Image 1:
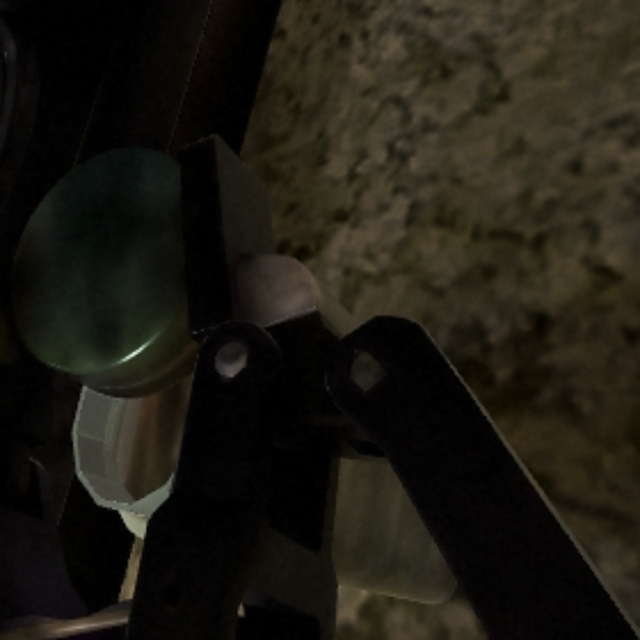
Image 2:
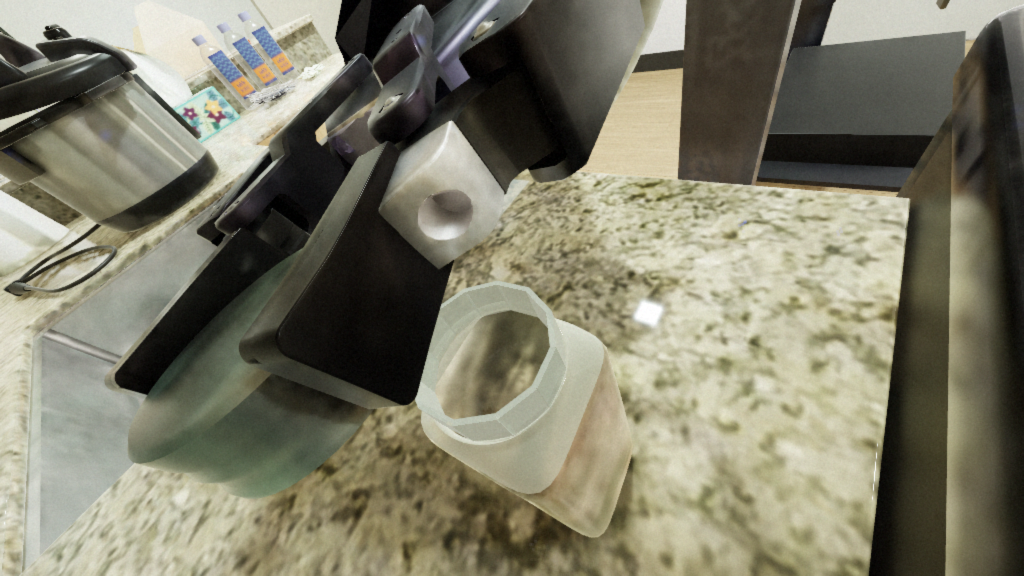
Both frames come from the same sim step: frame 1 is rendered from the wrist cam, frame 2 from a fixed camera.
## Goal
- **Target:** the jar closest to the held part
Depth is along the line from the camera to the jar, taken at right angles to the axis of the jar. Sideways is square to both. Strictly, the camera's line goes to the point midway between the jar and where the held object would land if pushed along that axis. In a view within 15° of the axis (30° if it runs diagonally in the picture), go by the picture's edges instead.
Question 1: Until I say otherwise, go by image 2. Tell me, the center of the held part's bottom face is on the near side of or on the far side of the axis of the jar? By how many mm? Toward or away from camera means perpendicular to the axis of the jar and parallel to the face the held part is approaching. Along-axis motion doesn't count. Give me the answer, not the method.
10.3 mm to the far side
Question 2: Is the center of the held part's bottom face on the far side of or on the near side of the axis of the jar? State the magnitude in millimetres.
10.3 mm to the far side
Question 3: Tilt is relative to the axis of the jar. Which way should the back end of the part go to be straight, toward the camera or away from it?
Toward the camera, by 12°.
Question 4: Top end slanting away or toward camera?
away
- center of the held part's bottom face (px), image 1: [144, 283]
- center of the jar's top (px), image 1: [133, 414]
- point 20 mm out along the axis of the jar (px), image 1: [63, 389]
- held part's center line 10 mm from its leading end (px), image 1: [115, 265]
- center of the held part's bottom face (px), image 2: [325, 369]
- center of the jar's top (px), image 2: [478, 343]
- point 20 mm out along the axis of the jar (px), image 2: [439, 295]
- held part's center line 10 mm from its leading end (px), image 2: [281, 341]
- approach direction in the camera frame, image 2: [0.32, 0.61, 0.73]
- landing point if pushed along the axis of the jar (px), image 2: [382, 403]
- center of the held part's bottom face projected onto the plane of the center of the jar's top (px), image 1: [206, 314]
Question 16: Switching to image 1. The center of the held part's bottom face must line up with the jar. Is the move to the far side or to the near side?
far side
